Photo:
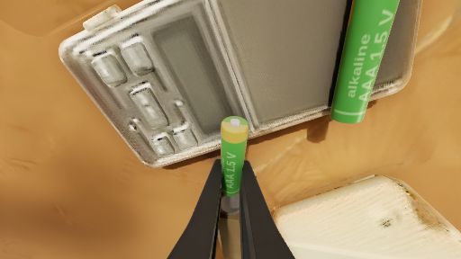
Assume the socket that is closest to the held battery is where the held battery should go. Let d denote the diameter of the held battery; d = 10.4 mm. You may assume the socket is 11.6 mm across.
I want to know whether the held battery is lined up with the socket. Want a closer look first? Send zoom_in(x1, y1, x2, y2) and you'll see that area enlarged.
zoom_in(170, 100, 290, 220)
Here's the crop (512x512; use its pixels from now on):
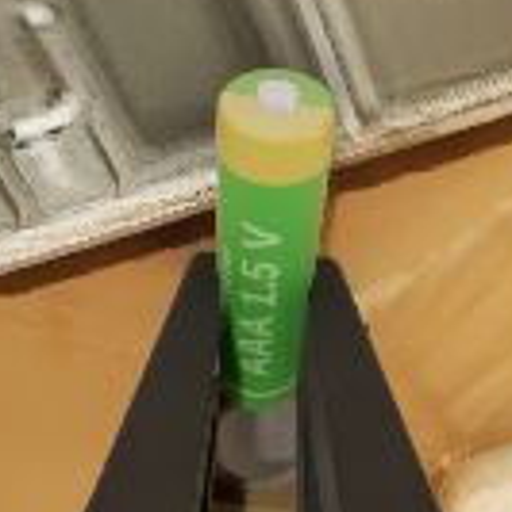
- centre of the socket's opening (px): (261, 438)
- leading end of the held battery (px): (258, 373)
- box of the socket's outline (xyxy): [214, 400, 307, 480]
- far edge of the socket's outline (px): (257, 400)
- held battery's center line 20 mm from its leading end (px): (265, 271)
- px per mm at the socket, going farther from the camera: 6.8
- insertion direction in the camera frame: [0.06, 0.87, 0.49]
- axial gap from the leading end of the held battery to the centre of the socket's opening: 7.6 mm
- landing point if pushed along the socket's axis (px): (261, 414)
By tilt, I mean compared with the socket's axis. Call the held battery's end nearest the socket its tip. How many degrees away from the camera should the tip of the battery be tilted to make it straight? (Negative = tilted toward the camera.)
-11°
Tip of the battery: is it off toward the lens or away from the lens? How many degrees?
Away from the lens, 11°
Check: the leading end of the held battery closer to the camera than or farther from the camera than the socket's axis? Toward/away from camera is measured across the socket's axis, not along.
farther
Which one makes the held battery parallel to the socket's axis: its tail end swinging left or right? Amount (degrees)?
5° left
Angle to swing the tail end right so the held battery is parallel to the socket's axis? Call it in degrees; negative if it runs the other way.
-5
